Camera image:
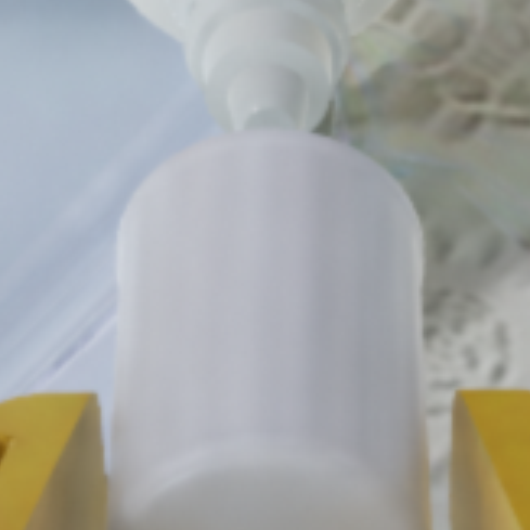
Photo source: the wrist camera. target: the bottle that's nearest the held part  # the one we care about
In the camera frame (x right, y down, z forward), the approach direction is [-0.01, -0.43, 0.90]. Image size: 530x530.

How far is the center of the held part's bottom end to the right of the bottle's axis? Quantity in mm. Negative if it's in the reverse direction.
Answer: 0.0
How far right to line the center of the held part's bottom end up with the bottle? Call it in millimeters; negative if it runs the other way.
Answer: 0.0
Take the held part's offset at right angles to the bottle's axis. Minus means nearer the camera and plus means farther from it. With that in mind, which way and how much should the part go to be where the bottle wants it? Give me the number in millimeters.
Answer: +2.9 mm
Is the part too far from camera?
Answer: No
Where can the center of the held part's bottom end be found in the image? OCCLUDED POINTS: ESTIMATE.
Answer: (270, 252)
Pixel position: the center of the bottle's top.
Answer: (269, 129)
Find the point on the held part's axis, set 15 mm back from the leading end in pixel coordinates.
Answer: (269, 388)
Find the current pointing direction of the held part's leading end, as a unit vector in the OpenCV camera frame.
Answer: [-0.01, -0.43, 0.90]
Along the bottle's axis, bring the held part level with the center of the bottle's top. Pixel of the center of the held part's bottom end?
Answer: (269, 104)
